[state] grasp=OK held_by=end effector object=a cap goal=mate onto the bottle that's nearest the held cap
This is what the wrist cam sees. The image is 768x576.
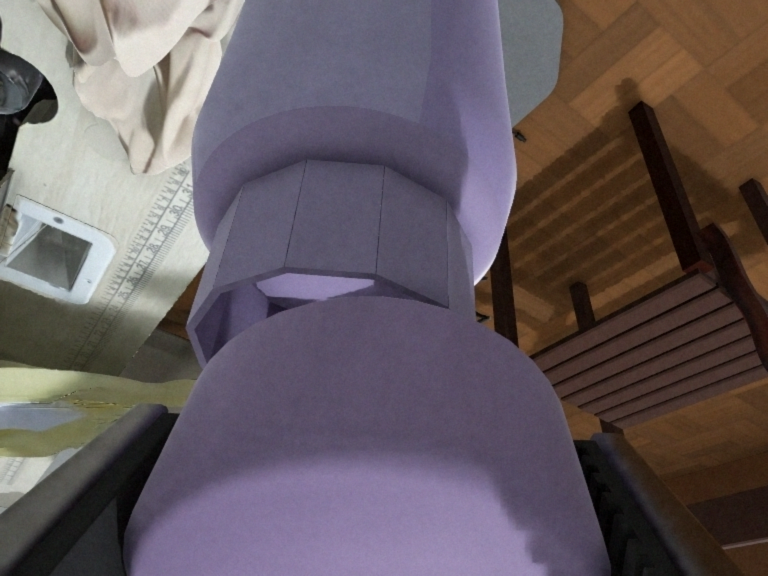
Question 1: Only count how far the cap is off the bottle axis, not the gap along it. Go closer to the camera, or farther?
Farther.
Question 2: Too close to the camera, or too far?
Too close.
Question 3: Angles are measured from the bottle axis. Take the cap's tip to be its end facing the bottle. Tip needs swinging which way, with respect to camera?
Toward the camera.
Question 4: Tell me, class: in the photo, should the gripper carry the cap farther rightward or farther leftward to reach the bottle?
It should carry it farther leftward.
